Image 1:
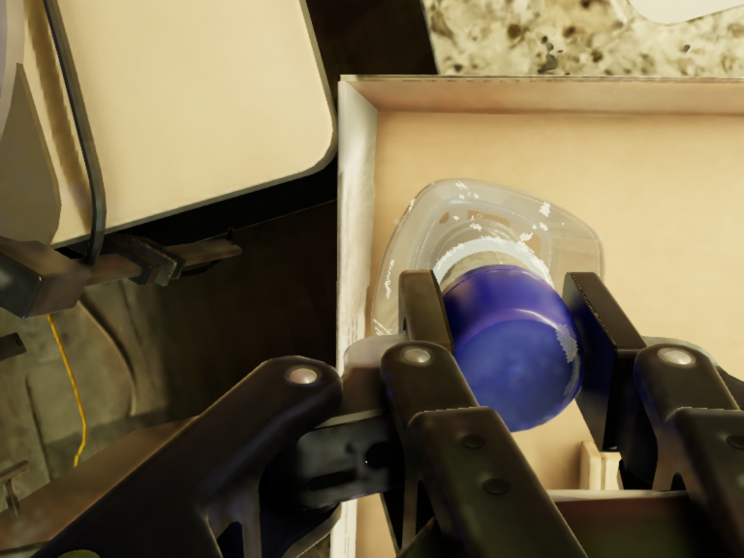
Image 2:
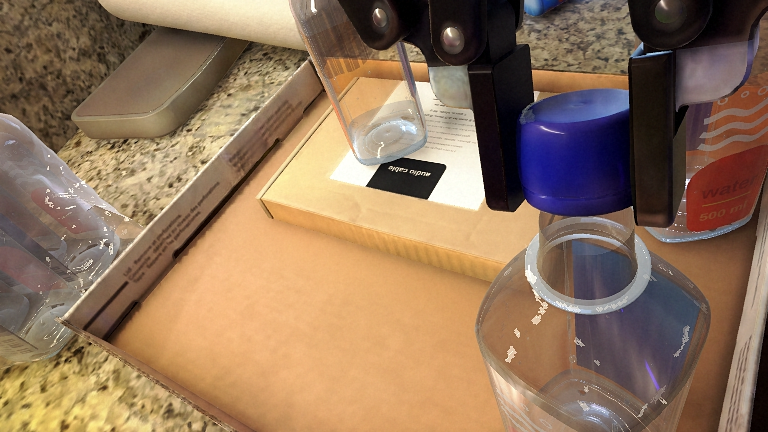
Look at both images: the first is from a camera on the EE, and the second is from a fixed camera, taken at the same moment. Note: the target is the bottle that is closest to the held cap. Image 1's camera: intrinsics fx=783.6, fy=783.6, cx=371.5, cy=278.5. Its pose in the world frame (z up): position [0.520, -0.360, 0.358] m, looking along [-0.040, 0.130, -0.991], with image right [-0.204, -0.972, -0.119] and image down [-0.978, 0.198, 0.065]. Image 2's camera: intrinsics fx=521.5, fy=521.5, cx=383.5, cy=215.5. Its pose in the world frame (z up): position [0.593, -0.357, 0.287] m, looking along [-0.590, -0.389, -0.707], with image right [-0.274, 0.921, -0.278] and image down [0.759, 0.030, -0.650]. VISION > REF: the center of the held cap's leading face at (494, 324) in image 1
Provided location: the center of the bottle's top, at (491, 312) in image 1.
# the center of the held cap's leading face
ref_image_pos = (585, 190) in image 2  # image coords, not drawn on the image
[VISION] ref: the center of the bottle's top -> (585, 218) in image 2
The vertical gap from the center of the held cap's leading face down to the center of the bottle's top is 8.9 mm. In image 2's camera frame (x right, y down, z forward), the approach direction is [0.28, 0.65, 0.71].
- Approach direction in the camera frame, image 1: [0.12, -0.07, 0.99]

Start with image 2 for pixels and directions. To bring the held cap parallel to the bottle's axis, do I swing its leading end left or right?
Left

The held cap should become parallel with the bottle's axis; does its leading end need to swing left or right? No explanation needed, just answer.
Left

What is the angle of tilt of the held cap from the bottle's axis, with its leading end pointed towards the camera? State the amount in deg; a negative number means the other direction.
22

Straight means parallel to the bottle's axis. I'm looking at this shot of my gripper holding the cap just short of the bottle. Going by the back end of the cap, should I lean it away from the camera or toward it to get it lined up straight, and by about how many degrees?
Toward the camera, 22°
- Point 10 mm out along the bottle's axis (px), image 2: (584, 192)
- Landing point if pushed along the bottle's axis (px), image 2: (585, 213)
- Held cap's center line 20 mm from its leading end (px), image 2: (579, 111)

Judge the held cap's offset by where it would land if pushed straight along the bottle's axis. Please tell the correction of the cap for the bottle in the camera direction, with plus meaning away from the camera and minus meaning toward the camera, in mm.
-2 mm

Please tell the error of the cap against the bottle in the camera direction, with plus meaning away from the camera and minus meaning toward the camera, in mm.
+2 mm
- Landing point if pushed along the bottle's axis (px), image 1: (493, 320)
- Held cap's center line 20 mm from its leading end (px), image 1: (513, 371)
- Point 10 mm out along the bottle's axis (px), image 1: (493, 317)
